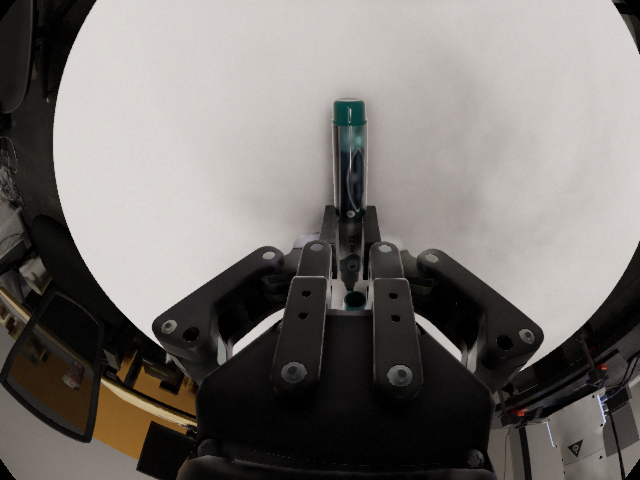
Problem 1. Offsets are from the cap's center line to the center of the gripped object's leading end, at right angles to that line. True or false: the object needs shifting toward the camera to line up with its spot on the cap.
True

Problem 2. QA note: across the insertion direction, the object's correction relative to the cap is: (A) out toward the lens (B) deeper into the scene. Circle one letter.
A

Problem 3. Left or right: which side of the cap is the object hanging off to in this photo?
left
